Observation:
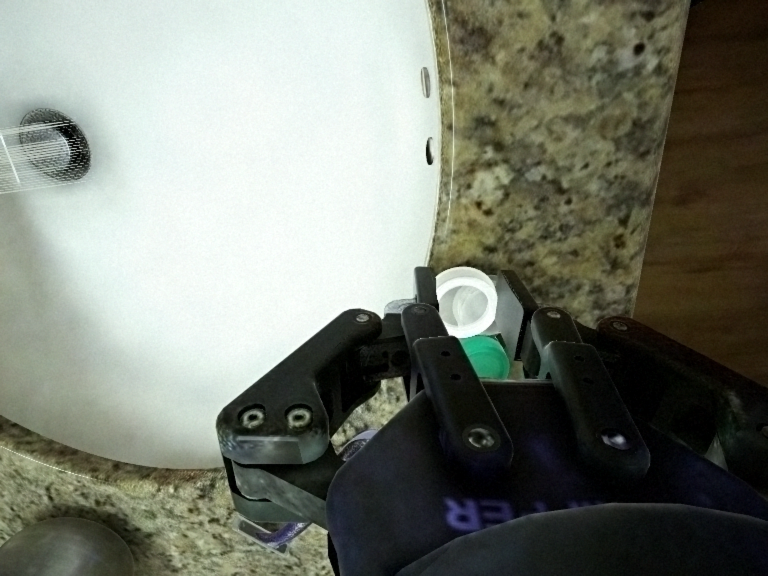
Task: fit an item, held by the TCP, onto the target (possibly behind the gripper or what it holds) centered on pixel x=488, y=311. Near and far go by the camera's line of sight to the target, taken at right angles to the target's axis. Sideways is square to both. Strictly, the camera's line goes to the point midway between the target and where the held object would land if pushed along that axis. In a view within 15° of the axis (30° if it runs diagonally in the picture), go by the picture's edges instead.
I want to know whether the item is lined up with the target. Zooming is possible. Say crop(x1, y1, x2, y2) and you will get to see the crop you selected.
crop(360, 180, 590, 410)
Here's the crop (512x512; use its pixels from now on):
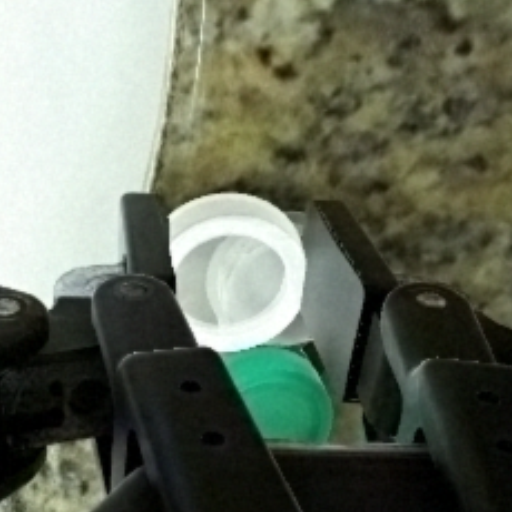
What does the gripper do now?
Move the item 9.7 mm right and 15.3 mm farther from the camera. Then push it straight on.
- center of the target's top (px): (285, 292)
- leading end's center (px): (222, 265)
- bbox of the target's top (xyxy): [221, 234, 349, 347]
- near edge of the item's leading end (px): (194, 198)
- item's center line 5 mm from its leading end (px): (226, 277)
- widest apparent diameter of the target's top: 131 px
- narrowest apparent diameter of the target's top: 110 px
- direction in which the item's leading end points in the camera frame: [0.02, -0.43, 0.90]
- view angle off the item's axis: 29°
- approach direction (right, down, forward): [0.02, -0.42, 0.91]
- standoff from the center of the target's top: 7.5 mm
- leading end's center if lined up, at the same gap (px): (293, 309)
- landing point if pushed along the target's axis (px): (217, 249)
